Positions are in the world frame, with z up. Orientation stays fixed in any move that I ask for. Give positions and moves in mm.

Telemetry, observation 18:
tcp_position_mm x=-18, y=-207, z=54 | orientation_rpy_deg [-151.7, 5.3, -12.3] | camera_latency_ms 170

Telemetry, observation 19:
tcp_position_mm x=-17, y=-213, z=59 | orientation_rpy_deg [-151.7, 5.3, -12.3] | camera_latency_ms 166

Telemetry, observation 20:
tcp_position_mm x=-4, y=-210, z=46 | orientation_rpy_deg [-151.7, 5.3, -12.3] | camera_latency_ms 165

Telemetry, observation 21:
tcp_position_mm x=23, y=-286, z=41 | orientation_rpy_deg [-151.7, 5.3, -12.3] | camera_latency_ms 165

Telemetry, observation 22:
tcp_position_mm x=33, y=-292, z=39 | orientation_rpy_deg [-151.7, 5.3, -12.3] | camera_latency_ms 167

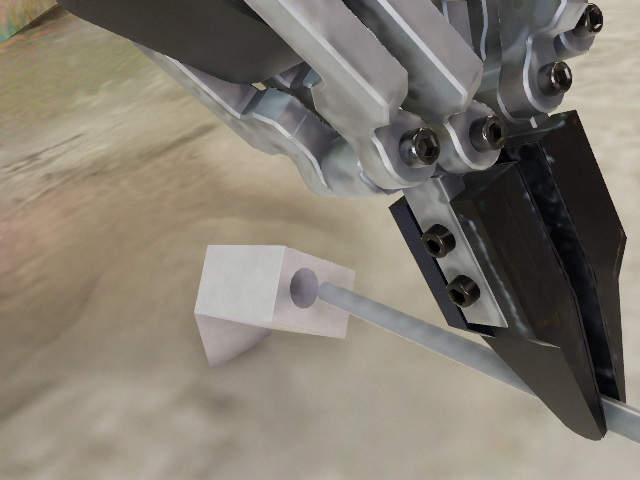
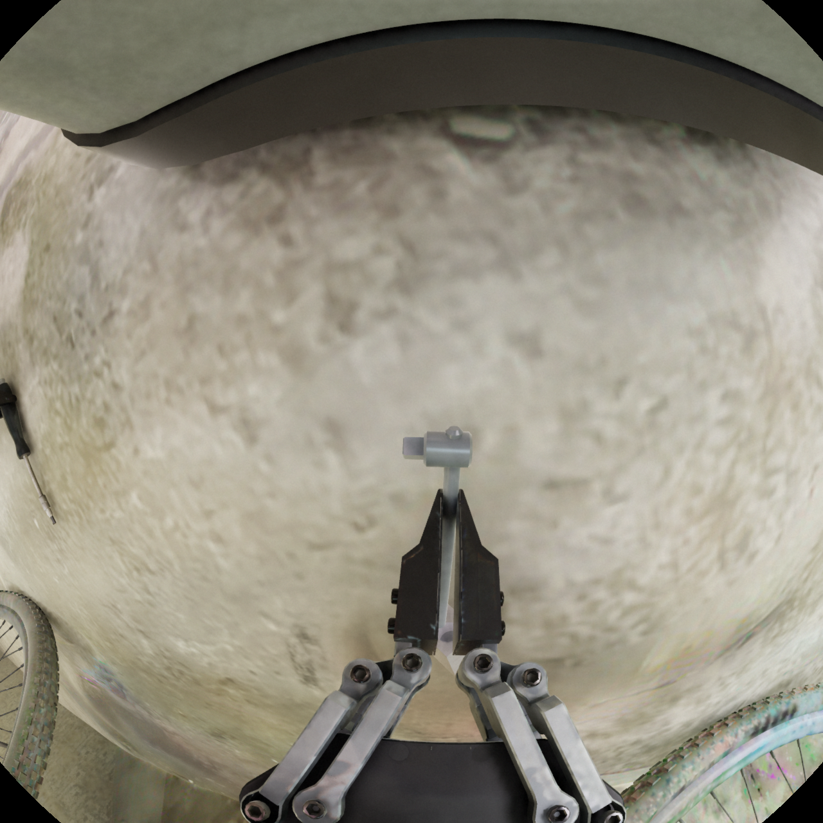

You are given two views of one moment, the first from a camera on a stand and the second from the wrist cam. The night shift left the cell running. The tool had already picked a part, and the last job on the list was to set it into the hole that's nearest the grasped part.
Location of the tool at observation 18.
x=-18, y=-207, z=54
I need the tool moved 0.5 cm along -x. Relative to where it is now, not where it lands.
x=-5, y=0, z=0
